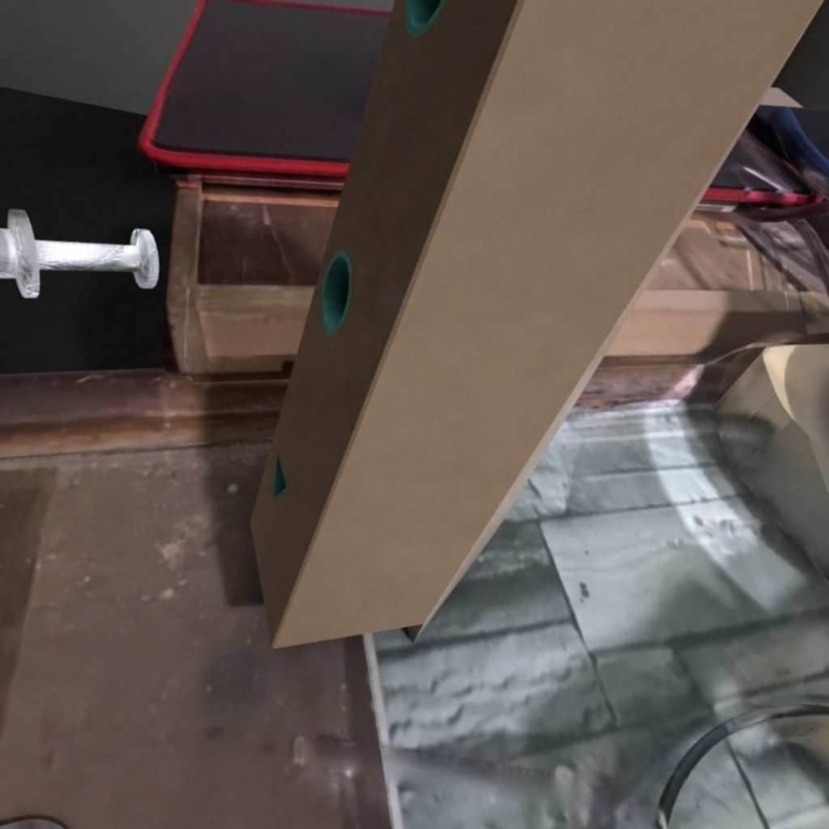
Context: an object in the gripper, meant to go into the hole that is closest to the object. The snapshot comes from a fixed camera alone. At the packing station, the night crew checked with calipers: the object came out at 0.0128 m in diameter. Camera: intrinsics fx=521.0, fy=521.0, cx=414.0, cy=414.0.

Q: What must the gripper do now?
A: Swing the object's rear end 8.6° toward the top of the picture and 16.3° away from the viewer, pivoting on its leading end. Then slide it straight in.

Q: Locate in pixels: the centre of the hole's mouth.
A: (335,293)

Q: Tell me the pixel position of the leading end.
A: (148,259)

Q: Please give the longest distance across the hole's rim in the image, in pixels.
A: 72

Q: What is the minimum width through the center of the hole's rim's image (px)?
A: 24

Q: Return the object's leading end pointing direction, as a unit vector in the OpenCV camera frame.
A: [0.72, -0.16, 0.67]

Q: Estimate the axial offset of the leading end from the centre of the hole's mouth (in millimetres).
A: 34.8

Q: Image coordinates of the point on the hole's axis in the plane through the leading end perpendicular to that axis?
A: (148,258)

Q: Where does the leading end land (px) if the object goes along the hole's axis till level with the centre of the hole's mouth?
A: (335,293)

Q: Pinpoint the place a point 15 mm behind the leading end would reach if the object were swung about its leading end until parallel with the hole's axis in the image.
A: (44,240)
